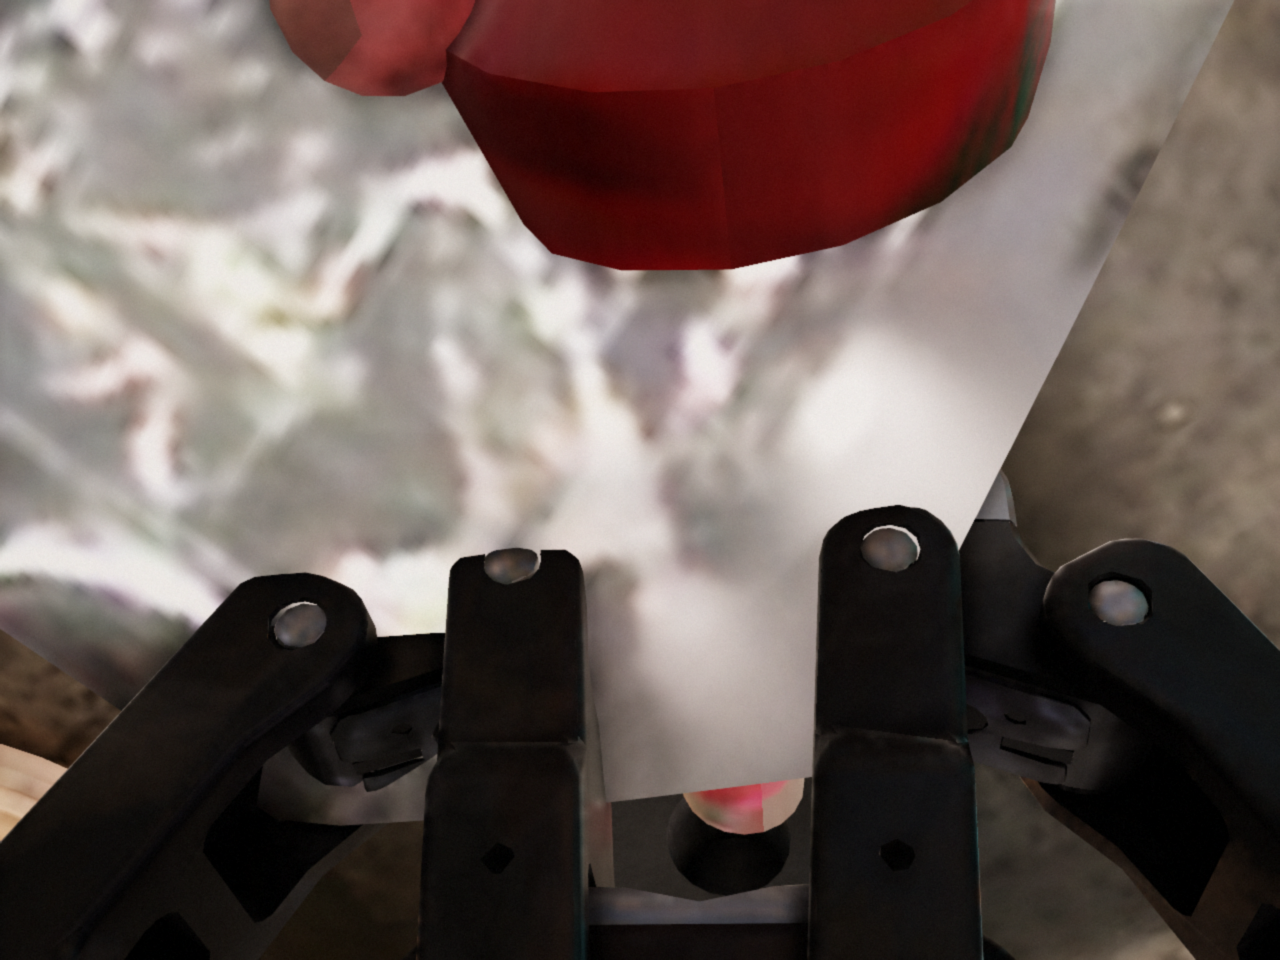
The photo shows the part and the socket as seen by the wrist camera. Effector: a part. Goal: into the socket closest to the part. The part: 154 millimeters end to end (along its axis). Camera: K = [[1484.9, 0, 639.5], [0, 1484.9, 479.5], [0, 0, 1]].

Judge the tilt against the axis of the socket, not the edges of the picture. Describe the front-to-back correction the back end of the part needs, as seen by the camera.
Leaning toward the camera
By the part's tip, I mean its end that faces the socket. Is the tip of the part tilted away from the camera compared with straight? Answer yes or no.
no
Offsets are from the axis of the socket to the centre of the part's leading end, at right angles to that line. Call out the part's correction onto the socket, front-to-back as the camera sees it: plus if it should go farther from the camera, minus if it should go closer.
+7.5 mm
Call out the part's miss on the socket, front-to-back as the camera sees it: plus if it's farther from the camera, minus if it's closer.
-7.5 mm
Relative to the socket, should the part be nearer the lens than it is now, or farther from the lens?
Farther
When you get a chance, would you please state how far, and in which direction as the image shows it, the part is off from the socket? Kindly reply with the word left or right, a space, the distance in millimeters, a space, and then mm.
right 3.8 mm
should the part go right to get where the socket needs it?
no
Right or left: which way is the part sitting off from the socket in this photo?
right
